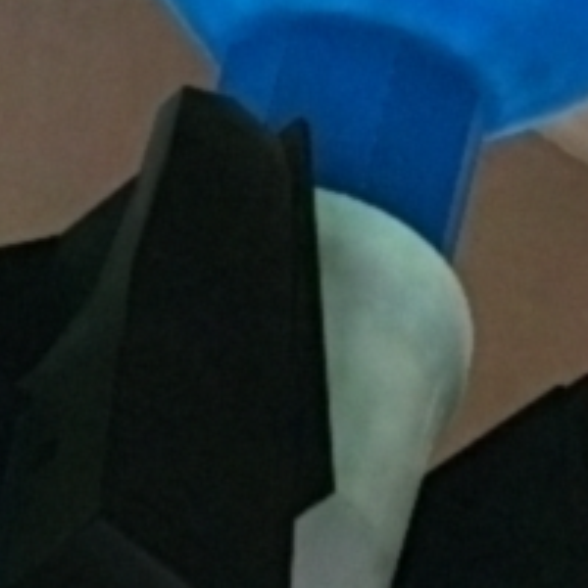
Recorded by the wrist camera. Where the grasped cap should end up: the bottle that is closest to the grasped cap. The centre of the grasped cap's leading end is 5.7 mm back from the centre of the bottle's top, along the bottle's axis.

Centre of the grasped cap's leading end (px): [299, 309]
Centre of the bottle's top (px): [318, 241]
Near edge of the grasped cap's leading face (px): [331, 182]
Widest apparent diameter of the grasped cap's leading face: 355 px
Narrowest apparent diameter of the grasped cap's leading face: 246 px
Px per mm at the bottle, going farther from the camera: 4.9
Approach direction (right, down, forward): [0.23, -0.91, 0.36]
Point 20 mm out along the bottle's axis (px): [250, 496]
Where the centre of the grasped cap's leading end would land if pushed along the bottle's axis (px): [317, 239]

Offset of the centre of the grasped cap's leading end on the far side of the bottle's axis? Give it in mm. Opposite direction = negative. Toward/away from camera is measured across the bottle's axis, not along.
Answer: -0.5

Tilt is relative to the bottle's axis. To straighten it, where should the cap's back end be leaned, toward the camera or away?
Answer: It should be leaned away from the camera.
